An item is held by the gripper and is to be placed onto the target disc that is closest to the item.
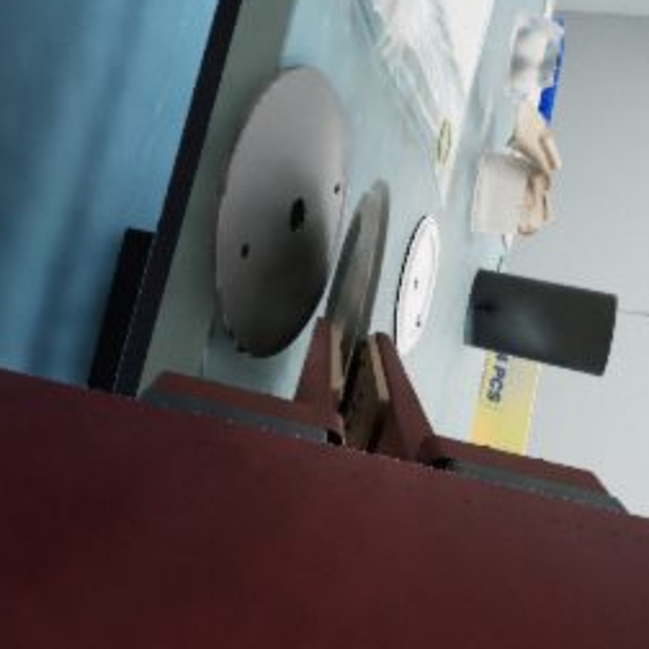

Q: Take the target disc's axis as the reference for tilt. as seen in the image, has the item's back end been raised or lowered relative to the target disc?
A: it's been lowered.
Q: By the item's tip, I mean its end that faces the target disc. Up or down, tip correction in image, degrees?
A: Down 2°
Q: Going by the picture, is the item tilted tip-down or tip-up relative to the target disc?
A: tip-up
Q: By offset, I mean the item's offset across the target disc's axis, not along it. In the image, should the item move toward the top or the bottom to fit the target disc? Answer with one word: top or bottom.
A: top
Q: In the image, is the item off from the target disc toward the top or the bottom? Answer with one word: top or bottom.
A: bottom
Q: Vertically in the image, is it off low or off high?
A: Low
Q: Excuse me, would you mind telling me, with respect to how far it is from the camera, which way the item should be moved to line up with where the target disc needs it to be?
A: Farther from the camera
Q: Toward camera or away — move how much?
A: 3 mm away from the camera.
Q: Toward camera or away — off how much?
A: 3 mm toward the camera.
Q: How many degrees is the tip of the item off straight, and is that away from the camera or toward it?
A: 23°, toward the camera
